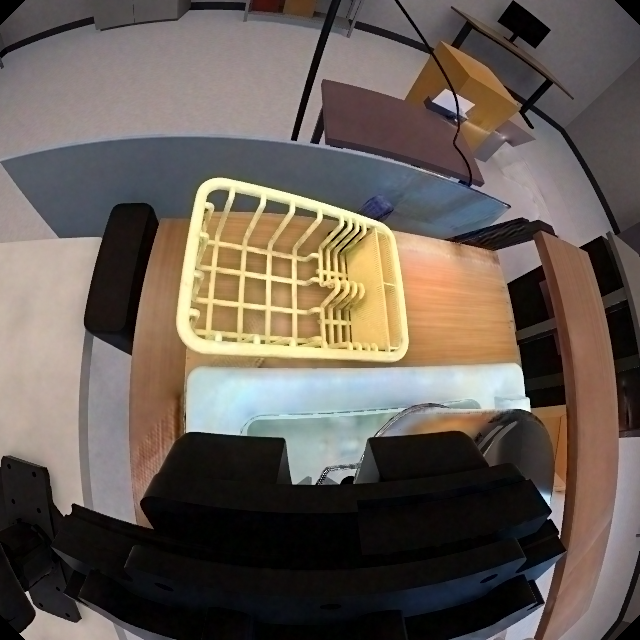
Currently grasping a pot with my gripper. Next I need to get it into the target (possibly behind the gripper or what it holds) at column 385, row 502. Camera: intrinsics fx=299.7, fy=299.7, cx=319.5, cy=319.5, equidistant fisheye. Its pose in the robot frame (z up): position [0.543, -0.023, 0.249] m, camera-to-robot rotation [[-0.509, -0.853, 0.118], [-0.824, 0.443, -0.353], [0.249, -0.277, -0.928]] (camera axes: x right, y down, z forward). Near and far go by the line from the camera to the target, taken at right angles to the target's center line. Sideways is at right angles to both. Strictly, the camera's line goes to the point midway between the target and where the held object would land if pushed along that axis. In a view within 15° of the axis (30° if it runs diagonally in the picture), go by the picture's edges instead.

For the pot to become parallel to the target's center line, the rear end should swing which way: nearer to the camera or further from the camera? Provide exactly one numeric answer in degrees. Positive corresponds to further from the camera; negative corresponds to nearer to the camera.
-7

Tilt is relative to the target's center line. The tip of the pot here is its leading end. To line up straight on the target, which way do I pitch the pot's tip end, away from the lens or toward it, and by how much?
Away from the lens, 7°

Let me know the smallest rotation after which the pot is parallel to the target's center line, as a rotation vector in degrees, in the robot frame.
[-3, 6, 0]

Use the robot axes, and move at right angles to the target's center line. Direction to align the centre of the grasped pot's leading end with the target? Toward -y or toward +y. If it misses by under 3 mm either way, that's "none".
+y

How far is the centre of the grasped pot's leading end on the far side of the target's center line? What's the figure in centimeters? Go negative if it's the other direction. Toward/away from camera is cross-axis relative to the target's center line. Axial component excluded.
+0.6

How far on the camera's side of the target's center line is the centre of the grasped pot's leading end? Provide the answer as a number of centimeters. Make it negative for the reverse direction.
-0.6

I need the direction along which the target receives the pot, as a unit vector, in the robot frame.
[0.00, 0.00, -1.00]

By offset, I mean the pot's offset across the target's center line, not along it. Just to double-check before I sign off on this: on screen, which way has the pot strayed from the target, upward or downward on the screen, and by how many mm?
Upward, 22 mm

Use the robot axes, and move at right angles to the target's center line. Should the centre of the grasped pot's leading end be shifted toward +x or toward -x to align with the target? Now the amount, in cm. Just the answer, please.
-x, 0.4 cm

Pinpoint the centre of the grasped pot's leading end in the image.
(423, 480)

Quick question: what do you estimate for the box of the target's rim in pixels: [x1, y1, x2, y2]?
[237, 396, 482, 600]

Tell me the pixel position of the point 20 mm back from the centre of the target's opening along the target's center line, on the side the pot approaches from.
(400, 511)

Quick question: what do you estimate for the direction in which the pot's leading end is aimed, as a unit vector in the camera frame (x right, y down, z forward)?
[-0.35, 0.21, 0.91]

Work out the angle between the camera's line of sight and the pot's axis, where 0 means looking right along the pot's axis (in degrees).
44°

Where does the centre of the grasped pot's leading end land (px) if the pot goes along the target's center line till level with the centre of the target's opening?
(408, 476)

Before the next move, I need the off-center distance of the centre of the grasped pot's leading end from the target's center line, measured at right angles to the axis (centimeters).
2.2 cm
